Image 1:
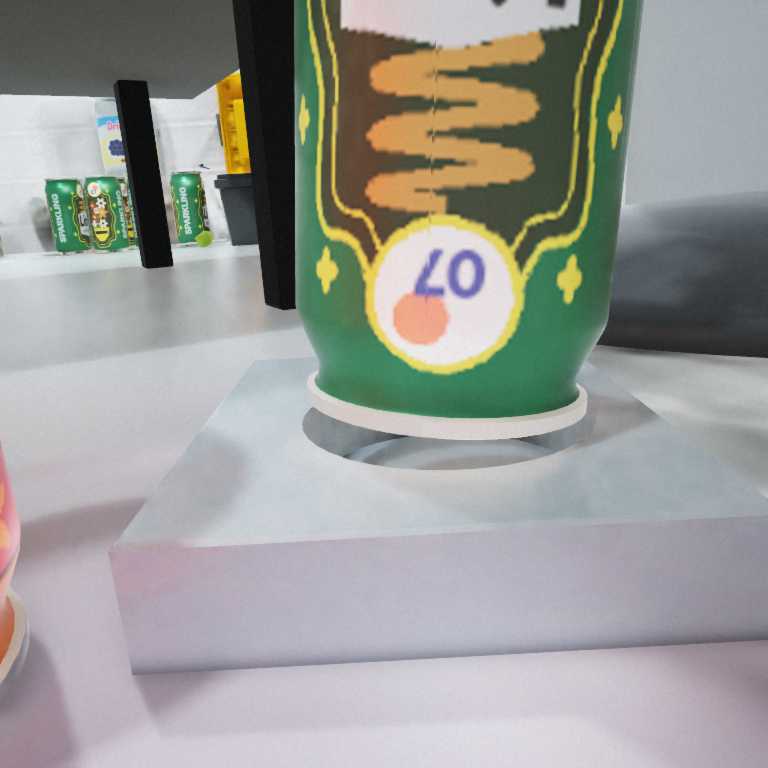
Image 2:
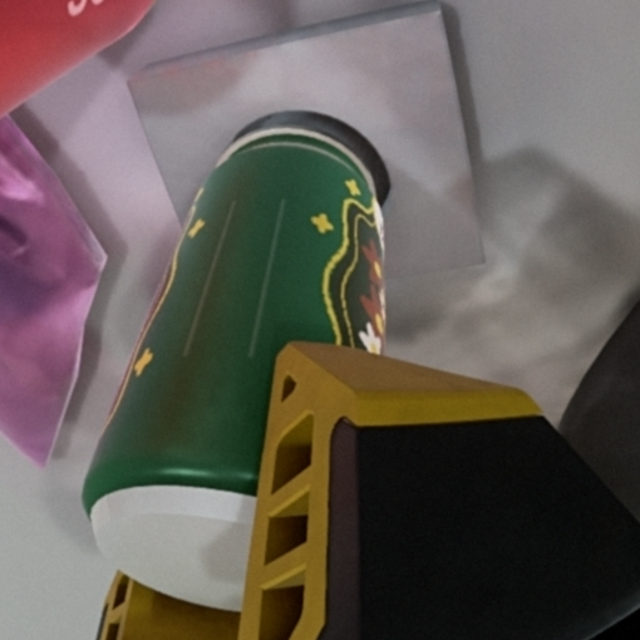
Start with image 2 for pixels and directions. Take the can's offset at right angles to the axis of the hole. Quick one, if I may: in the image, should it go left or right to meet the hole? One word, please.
right
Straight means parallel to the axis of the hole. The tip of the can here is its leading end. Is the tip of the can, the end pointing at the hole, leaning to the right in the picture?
No
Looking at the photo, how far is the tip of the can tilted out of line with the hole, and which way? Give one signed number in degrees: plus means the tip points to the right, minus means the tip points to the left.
-5°
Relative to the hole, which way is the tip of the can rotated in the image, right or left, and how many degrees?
Left, 5 degrees
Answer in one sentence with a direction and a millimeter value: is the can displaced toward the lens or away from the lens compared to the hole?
It is displaced 0.9 mm away from the lens.
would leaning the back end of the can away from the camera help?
no
